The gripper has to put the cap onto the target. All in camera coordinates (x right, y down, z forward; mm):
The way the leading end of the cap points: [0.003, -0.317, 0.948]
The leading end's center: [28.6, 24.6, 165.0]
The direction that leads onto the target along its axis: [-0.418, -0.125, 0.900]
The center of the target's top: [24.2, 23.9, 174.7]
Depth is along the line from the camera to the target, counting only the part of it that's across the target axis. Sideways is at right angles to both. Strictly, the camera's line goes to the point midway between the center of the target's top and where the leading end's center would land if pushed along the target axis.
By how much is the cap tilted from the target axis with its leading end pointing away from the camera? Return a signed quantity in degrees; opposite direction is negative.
18
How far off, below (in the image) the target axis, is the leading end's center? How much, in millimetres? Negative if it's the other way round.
-0.5
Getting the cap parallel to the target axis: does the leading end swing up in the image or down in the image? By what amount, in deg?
21 degrees down
